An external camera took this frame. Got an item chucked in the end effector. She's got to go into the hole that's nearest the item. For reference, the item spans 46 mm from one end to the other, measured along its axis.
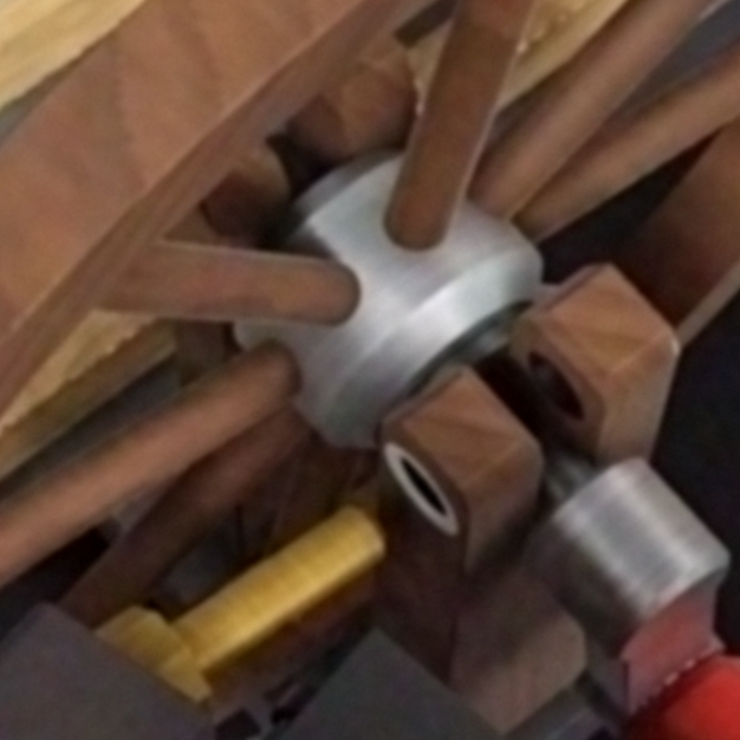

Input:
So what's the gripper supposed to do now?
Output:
Swing the item's back end 3° toward the bottom of the picture and 9° further from the camera, pivoting on its leading end. Then push it straight in.
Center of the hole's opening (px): [422, 488]
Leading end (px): [372, 526]
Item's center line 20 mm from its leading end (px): [174, 660]
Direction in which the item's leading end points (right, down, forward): [0.81, -0.51, 0.30]
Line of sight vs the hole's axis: 78°
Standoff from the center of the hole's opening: 5.1 mm
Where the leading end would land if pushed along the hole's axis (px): [422, 488]
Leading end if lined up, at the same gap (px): [372, 526]
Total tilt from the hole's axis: 10°
